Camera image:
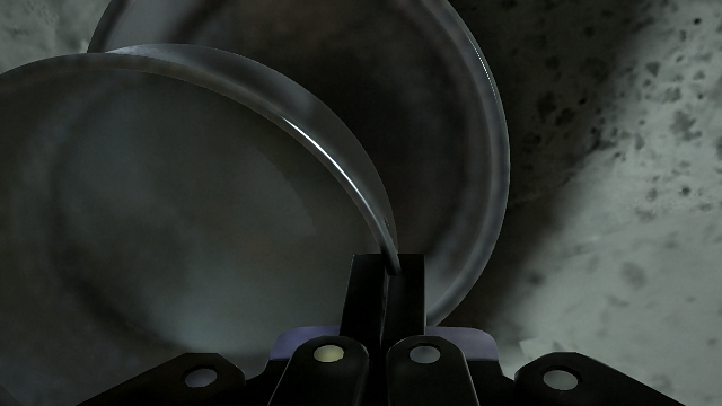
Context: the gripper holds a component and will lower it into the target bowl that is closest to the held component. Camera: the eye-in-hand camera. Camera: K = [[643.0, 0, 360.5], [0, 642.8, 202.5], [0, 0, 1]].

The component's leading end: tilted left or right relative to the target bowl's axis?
Left

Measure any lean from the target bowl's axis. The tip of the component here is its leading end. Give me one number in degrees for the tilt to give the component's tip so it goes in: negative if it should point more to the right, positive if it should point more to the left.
-9°
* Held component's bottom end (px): (212, 224)
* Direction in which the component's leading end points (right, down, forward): [0.12, -0.42, 0.90]

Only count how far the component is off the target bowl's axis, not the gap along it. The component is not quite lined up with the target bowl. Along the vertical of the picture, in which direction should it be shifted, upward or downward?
Upward

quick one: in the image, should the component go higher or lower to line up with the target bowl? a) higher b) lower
a
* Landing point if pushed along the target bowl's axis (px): (242, 203)
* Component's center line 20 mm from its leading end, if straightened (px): (174, 251)

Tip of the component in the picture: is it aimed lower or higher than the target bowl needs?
higher

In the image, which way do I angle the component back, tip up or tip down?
Tip down
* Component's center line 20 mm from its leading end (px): (186, 261)
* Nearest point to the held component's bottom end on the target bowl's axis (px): (246, 184)
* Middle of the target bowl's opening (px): (273, 166)
